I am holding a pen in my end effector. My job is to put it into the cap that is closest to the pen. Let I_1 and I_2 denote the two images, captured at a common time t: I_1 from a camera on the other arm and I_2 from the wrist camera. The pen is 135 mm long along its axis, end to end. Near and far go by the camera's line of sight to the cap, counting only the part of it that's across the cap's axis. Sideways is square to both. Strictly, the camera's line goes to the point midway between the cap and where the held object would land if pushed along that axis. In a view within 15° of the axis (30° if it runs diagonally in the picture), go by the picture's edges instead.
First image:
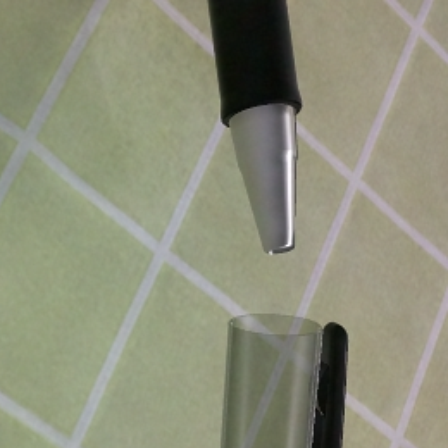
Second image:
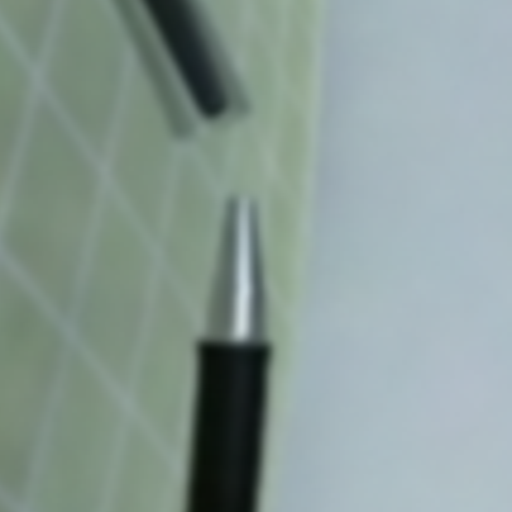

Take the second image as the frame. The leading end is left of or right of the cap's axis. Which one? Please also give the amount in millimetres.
0.4 mm left
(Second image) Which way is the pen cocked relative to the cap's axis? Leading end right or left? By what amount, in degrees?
24 degrees right
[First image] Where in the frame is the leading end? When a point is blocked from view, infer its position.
(279, 251)
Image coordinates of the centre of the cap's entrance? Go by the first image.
(274, 324)
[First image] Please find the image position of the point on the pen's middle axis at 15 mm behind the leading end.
(262, 119)
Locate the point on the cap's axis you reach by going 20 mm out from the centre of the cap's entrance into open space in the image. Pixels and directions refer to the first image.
(289, 138)
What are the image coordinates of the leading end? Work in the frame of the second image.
(240, 197)
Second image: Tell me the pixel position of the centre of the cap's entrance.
(214, 127)
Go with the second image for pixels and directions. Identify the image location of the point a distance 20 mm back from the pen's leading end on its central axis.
(231, 382)
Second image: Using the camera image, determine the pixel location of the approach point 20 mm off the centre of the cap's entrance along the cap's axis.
(285, 300)
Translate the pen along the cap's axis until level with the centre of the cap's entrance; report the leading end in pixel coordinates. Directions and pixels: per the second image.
(211, 128)
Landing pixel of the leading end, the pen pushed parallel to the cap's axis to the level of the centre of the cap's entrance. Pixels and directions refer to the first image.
(273, 323)
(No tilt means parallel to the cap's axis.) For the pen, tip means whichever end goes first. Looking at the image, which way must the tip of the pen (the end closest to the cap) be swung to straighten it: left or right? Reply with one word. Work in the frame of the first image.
left
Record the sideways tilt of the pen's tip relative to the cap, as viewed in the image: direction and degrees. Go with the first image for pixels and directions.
Right, 11°
